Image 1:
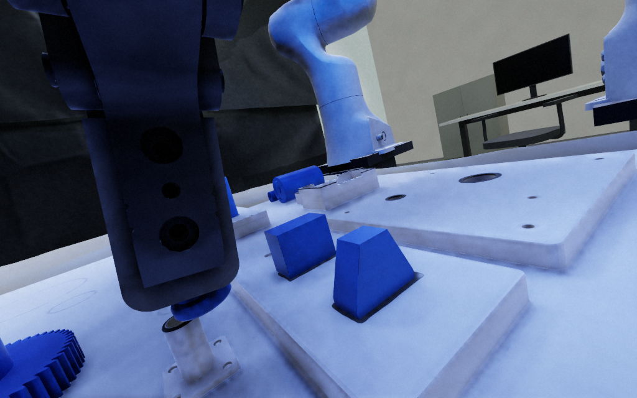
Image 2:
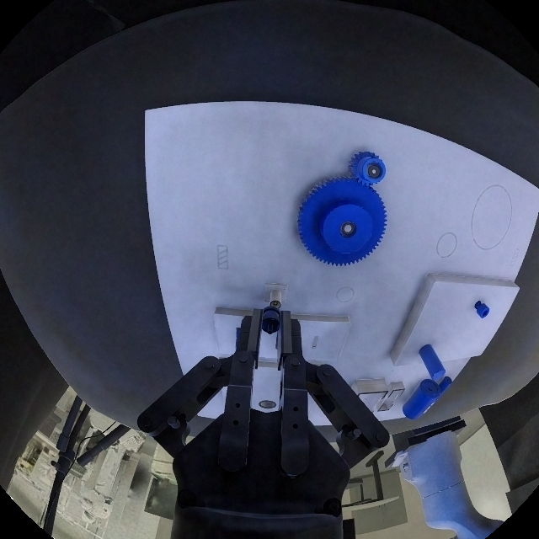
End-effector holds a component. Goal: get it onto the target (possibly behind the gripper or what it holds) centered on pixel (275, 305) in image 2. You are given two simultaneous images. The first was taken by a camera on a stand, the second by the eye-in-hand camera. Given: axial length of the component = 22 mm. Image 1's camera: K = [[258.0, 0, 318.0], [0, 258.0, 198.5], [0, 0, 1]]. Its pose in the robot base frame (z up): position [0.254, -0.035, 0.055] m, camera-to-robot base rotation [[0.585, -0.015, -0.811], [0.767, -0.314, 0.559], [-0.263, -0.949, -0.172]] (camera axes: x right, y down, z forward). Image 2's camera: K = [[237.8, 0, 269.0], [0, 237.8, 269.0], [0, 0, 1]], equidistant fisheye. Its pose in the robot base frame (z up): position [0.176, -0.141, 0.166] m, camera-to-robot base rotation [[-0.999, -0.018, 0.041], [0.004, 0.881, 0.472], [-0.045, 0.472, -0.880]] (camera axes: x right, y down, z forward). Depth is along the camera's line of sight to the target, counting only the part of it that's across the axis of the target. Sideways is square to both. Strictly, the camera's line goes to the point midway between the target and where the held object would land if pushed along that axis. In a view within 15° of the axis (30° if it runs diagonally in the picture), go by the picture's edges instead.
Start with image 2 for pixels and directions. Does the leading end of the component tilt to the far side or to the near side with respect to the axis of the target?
Far side

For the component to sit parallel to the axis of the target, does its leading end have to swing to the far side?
No

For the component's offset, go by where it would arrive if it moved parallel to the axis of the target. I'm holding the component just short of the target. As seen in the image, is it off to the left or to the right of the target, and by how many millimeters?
To the left, 3 mm

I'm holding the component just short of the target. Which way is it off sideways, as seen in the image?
Left.

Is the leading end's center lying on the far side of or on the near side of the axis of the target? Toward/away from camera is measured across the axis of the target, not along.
Far side
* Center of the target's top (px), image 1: [179, 318]
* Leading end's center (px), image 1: [205, 301]
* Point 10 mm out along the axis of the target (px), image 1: [165, 284]
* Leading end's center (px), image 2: [271, 313]
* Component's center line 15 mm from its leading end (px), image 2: [270, 325]
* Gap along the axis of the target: 2 mm
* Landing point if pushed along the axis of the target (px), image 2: [271, 312]
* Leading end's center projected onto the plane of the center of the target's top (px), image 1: [207, 308]

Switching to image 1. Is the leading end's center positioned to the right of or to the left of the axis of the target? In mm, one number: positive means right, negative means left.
7

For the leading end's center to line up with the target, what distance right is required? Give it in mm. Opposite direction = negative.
-7
